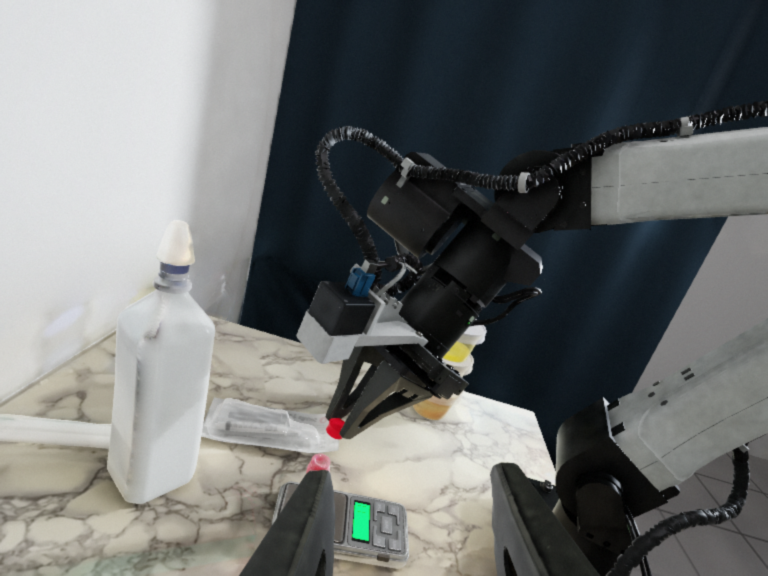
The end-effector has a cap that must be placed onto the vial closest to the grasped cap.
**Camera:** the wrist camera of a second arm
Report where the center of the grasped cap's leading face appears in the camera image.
[334, 432]

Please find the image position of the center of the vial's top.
[321, 460]

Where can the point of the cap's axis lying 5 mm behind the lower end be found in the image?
[337, 428]

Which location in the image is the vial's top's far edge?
[323, 453]

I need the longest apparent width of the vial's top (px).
19

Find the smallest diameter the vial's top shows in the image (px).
14

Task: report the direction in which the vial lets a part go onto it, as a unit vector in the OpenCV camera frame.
[-0.27, 0.90, 0.34]

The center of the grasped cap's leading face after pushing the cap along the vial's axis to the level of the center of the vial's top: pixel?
[329, 450]

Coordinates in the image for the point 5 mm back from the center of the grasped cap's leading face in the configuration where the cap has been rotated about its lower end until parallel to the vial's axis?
[335, 428]

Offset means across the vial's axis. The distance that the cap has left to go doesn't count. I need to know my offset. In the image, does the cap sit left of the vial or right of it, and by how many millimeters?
Right of it, 4.3 mm

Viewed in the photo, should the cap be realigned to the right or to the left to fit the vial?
Left

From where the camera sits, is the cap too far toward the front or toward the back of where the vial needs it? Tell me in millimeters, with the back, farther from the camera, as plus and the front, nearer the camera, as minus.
+12.8 mm

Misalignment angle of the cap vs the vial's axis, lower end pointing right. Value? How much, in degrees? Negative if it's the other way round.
-14

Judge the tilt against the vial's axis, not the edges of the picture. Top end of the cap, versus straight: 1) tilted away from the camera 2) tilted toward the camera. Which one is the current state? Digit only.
1

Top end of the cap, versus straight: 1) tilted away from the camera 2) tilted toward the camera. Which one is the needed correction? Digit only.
2
